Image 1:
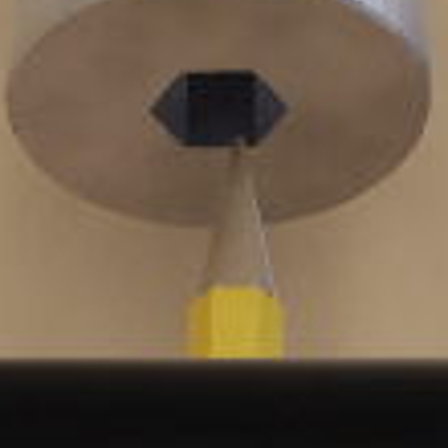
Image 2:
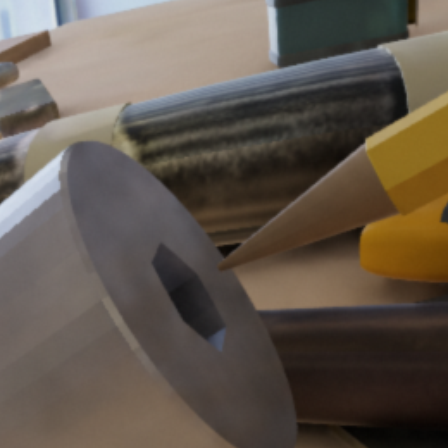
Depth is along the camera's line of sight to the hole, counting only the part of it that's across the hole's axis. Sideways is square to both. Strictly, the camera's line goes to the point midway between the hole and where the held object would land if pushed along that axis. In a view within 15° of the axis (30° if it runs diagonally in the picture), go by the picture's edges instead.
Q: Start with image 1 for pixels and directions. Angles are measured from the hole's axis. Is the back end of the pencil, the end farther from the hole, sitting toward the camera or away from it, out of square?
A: Away from it

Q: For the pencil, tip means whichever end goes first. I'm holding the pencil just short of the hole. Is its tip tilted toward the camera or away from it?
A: Toward the camera.

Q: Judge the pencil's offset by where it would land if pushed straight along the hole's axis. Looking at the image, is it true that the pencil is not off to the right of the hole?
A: No
